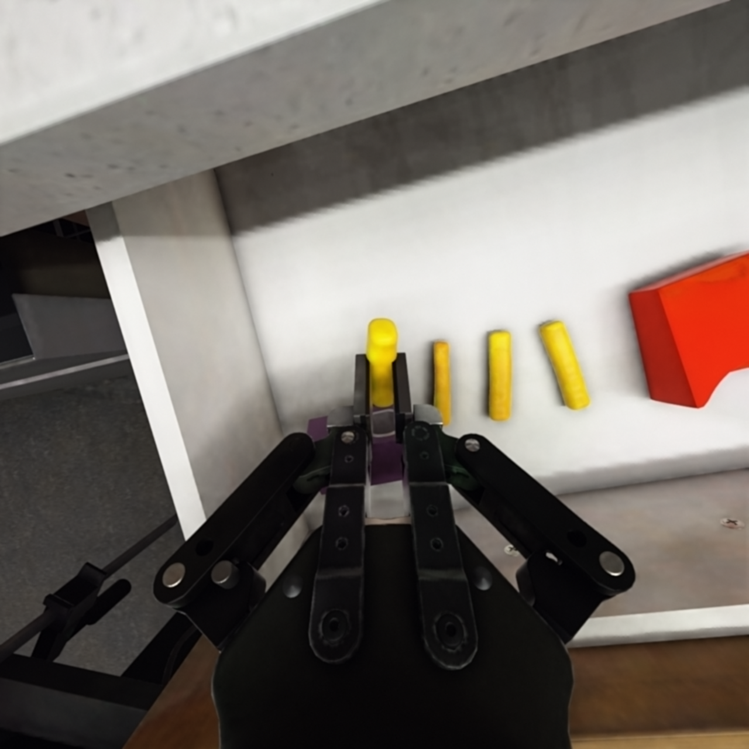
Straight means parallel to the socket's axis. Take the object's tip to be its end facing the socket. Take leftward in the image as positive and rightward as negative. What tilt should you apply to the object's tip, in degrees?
-9°

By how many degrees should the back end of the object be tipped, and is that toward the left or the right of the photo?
9°, toward the left.

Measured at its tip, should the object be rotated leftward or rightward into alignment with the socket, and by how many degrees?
Rightward, 9°

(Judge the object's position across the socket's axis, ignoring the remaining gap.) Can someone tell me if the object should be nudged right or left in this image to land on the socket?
It should be nudged left.

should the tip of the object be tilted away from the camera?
no

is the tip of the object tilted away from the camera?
yes

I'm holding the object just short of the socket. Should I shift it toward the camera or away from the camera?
I should shift it toward the camera.
